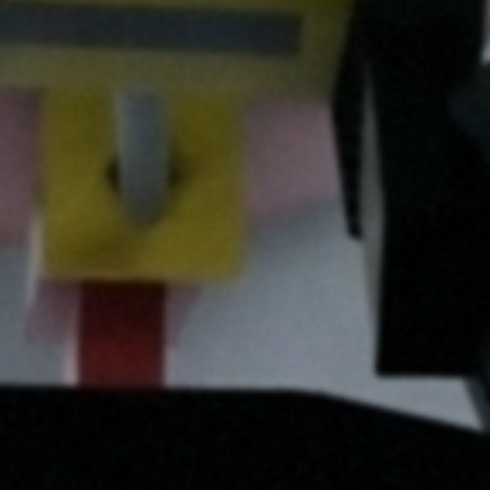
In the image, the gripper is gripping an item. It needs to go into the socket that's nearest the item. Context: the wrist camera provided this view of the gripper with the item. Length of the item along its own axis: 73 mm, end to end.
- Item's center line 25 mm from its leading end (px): (142, 127)
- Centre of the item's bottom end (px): (145, 221)
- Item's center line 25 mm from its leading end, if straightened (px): (168, 151)
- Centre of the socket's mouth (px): (143, 171)
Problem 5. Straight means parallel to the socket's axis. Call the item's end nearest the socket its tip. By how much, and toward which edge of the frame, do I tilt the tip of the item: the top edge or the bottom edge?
4° toward the top edge
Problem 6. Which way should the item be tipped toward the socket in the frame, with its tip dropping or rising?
rising
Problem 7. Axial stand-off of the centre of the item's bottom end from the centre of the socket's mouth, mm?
Can't tell exactly from nearly end-on: about 0 to 12 mm. A look from the side would settle it.
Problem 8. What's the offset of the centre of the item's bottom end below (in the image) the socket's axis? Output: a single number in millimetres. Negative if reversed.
+4.8
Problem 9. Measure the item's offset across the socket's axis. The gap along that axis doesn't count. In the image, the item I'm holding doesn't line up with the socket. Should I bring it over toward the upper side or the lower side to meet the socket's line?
upper
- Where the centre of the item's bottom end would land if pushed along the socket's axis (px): (144, 226)
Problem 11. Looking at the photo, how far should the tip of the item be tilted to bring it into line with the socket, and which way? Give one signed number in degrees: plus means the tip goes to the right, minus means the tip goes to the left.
-5°
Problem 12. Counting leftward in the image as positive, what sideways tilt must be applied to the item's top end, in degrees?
-5°
